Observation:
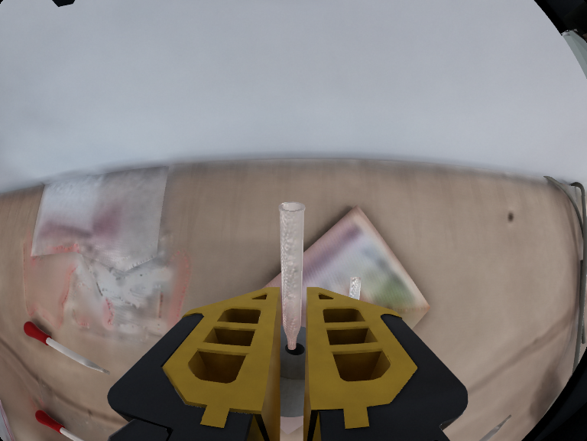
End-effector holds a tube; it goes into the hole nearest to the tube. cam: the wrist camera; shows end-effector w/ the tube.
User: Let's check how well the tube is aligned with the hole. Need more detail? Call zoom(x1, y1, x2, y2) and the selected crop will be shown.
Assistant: zoom(220, 270, 330, 380)
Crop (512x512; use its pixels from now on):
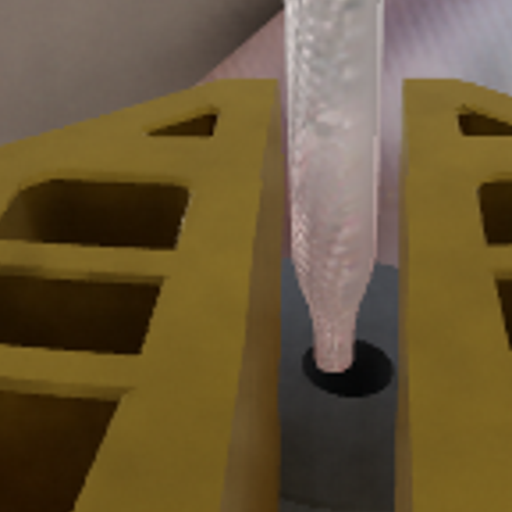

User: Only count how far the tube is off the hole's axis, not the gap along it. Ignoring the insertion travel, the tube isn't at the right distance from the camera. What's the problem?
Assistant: It's too close to the camera.

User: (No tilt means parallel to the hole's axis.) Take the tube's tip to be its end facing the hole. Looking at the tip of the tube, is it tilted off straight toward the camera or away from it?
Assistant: Away

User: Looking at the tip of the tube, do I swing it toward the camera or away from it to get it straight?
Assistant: Toward

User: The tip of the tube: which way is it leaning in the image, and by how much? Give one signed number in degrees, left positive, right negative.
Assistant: -5°

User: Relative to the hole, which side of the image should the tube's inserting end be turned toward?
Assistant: Left

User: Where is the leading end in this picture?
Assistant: [334, 357]

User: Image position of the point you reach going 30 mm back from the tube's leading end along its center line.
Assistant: [334, 115]

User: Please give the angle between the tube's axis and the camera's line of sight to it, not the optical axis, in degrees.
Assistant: 36°

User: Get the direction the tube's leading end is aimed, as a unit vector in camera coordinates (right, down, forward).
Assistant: [0.00, 0.90, 0.43]

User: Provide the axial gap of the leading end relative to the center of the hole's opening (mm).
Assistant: 2 mm

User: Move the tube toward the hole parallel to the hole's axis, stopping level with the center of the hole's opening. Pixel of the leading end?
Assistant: [330, 377]
